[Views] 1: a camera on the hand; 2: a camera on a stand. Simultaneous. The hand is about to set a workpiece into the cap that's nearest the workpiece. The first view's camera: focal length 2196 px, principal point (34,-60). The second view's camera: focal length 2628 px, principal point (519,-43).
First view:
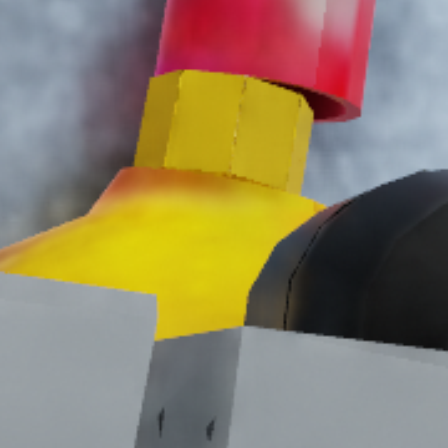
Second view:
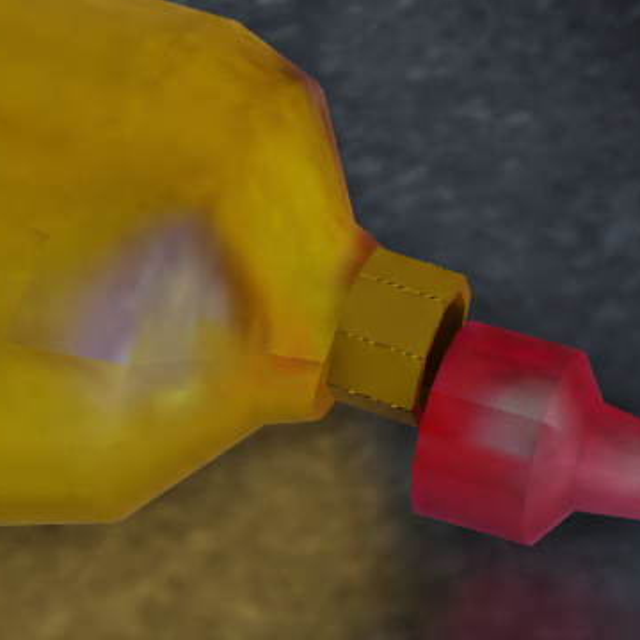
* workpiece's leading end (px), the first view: (232,95)
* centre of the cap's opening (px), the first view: (258,96)
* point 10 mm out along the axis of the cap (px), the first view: (240,199)
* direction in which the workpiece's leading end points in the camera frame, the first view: [0.19, -0.93, 0.31]
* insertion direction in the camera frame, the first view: [0.19, -0.95, 0.25]
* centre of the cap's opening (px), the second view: (447,417)
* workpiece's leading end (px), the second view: (442,352)
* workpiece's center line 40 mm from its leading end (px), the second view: (69,228)
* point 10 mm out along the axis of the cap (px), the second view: (352,390)
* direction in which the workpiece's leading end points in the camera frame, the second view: [0.94, 0.28, -0.22]
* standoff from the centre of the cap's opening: 2 mm
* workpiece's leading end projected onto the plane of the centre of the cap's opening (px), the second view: (457,356)
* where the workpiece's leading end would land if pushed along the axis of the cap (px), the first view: (234,78)
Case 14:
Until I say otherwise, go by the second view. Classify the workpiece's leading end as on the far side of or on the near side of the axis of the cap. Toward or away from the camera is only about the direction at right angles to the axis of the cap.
near side
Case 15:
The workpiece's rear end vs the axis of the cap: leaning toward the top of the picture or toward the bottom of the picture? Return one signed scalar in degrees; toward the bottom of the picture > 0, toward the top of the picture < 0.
-3
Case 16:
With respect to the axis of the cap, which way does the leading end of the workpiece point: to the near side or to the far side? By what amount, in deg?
far side, 3 deg
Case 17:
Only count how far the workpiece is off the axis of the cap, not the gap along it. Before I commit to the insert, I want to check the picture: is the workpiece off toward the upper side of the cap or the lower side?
It's off toward the upper side in the picture.
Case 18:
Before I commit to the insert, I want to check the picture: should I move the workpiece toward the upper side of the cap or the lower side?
Move it toward the lower side in the picture.
